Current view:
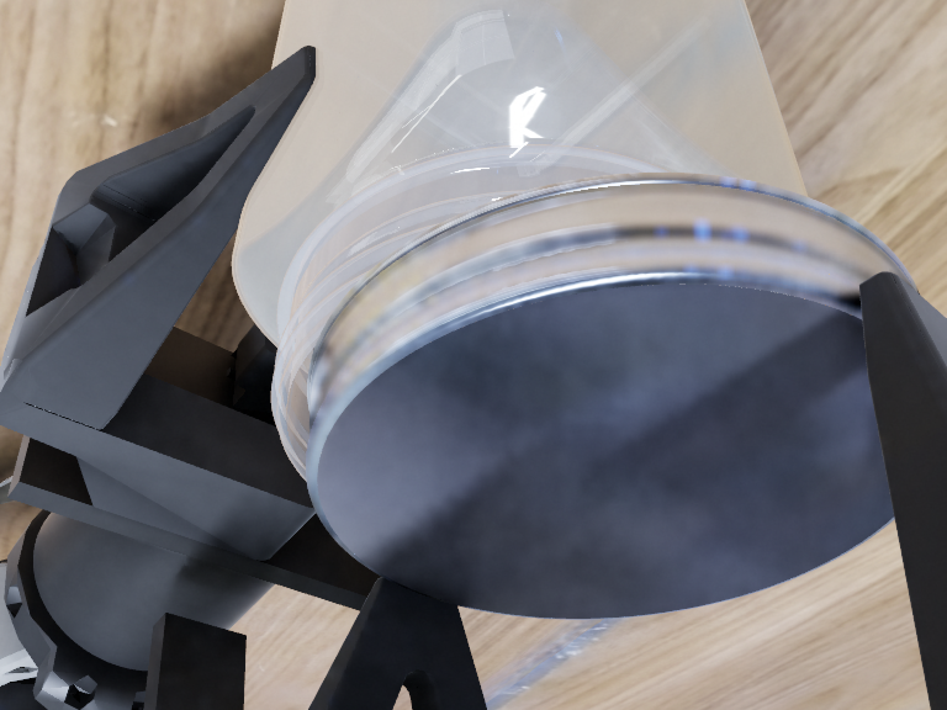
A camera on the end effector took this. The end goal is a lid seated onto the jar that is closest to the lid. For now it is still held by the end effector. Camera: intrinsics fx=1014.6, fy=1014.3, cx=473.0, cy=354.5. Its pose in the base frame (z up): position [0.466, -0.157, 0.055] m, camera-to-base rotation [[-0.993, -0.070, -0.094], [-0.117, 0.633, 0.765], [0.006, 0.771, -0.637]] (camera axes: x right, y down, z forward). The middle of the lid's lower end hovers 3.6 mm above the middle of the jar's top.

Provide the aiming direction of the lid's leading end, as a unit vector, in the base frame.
[0.03, -0.01, -1.00]
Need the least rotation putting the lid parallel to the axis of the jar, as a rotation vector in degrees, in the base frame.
[1, 2, 0]
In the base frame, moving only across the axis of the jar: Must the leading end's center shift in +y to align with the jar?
yes
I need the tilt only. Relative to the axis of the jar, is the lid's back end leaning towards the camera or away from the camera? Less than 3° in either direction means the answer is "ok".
ok
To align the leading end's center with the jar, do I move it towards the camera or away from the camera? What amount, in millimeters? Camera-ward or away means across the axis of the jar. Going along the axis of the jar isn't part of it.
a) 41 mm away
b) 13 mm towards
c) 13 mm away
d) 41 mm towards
c
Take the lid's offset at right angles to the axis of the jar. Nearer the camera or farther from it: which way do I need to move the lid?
Farther from it.
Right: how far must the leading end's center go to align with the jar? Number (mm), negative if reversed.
-13
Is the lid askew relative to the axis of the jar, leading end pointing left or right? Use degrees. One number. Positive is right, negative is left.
-1
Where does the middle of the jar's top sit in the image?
(528, 435)
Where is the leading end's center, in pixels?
(610, 398)
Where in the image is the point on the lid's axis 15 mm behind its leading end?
(623, 488)
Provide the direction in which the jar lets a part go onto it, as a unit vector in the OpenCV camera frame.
[-0.01, -0.77, 0.64]
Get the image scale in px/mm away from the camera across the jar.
3.7
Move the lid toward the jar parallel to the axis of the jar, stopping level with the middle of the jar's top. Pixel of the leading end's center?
(608, 379)
